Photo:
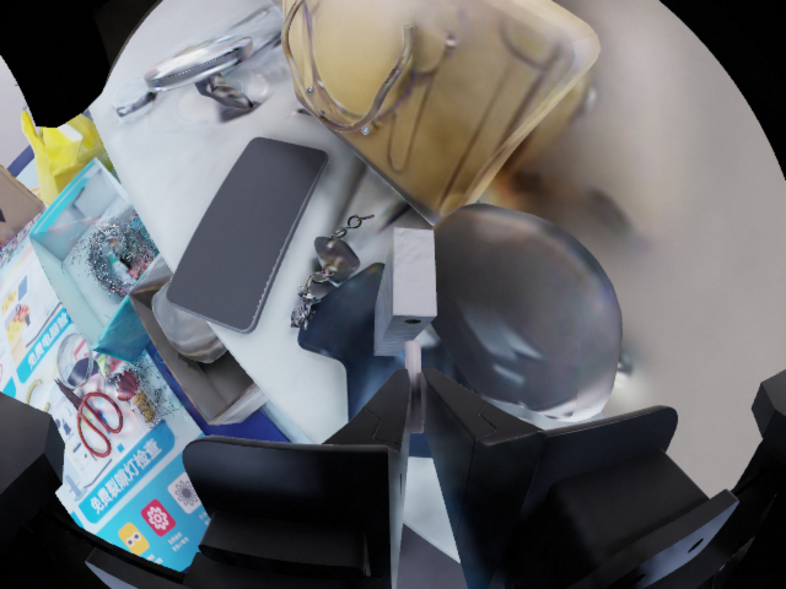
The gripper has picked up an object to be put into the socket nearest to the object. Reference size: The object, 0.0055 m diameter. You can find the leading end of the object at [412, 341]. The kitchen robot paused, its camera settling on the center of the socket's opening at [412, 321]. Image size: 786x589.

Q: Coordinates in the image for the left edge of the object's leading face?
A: [404, 342]
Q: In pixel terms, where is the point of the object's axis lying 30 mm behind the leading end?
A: [415, 425]
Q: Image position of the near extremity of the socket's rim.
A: [412, 319]
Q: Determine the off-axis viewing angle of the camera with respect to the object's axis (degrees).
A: 75 degrees
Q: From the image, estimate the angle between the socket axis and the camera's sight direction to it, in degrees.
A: 76 degrees
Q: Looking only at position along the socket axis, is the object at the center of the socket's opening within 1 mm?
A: no
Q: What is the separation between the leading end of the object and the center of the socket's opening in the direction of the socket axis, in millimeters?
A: 6 mm
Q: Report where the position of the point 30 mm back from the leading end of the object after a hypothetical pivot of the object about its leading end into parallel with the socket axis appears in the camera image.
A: [412, 425]
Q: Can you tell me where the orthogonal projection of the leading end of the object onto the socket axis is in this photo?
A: [412, 339]
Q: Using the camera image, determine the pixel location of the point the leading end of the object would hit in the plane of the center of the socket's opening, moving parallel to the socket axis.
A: [412, 324]
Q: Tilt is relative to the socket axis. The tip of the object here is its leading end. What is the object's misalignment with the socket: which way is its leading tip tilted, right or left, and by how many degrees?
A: Left, 2 degrees
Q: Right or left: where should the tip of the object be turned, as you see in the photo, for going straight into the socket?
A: right
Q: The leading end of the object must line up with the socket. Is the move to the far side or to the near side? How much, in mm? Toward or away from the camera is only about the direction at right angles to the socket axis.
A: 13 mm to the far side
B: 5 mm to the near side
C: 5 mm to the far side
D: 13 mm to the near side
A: B
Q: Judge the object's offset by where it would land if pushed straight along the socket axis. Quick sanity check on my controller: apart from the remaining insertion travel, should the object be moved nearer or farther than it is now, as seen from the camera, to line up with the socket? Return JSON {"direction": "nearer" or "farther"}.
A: {"direction": "nearer"}
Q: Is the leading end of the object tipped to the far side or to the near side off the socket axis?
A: far side
